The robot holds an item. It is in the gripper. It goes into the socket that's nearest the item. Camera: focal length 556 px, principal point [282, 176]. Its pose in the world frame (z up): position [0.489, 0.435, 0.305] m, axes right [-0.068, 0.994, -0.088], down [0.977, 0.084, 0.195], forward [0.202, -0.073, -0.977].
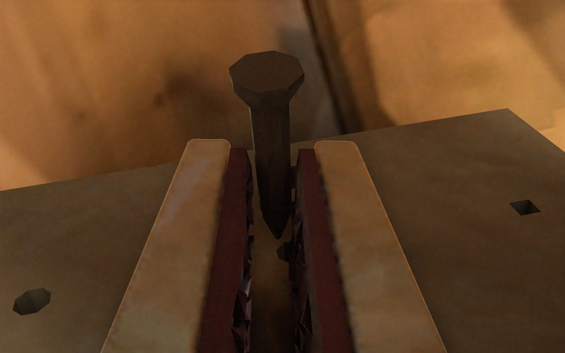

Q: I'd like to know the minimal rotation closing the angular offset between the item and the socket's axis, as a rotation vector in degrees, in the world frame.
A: [2, -10, 2]

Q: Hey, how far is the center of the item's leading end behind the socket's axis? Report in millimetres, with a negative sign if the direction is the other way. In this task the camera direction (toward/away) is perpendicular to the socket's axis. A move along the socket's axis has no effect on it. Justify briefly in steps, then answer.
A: Leading end at [277, 236], socket at [293, 251]
Gap along the axis ≈ 3.6 mm
Pushed straight in, it lands at [279, 255]
Its miss has a component of 3.2 px toward the viewer
Scale that way ≈ 4.48 px/mm
Offset = 3.2 / 4.48 = 0.7 mm
Answer: -0.7

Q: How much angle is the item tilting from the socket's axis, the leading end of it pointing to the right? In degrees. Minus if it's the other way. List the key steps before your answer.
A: Leading end at [277, 236]
20 mm back along its center line: [270, 126]
If it were straight, that would be at [266, 110]
The difference has a component of 2.8 px to the right
At about 8.29 px/mm, that's 2.8 / 8.29 = 0.3 mm
Its tail end leans asin(0.3 / 20) = 1° that way, so its leading end points to the left
Answer: -1

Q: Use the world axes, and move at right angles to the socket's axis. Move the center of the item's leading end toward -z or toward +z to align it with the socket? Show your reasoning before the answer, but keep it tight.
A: Move to the right ≈ 2.1 mm, along [-0.15, 0.98, -0.11]
Move away from the viewer ≈ 0.7 mm, along [-0.35, -0.15, -0.92]
z: 2.1 × -0.11 + 0.7 × -0.92 = -0.9 mm
Answer: -z

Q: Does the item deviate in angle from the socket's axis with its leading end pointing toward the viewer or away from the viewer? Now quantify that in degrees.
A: 10° away

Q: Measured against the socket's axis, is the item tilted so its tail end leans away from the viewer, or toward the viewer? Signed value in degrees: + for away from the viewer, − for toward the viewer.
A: -10

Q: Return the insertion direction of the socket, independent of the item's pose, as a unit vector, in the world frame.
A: [0.92, 0.10, -0.37]
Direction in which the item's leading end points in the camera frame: [0.04, 0.73, 0.68]
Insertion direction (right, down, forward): [0.07, 0.84, 0.54]
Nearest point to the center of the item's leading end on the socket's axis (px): [292, 232]
